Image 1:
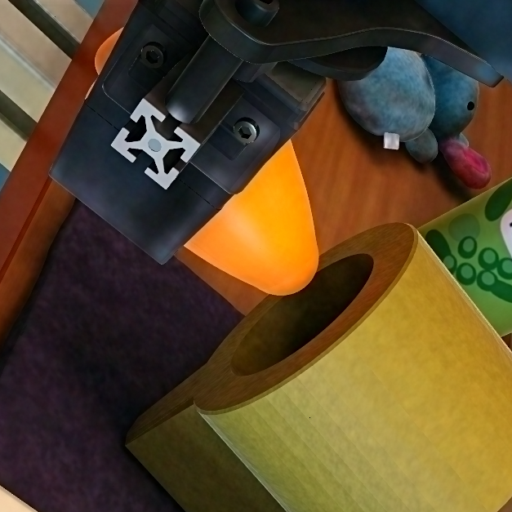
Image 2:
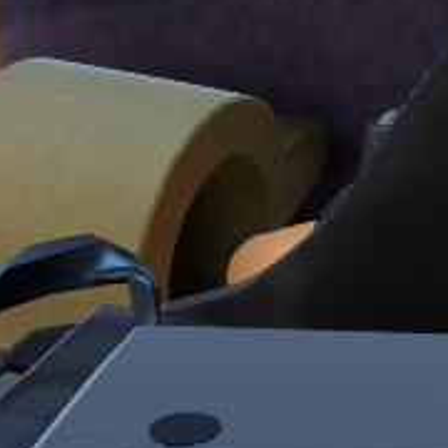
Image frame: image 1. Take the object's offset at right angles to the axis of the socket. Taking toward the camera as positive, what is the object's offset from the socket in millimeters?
2.5 mm
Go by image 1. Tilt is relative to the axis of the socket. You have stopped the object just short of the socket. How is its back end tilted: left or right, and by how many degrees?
Right, 2°
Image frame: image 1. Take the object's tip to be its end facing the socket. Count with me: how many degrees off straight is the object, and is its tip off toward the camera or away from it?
6 degrees, away from the camera.
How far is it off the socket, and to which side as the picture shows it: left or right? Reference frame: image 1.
3.7 mm to the right
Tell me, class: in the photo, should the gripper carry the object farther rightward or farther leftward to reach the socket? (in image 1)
It should carry it farther leftward.
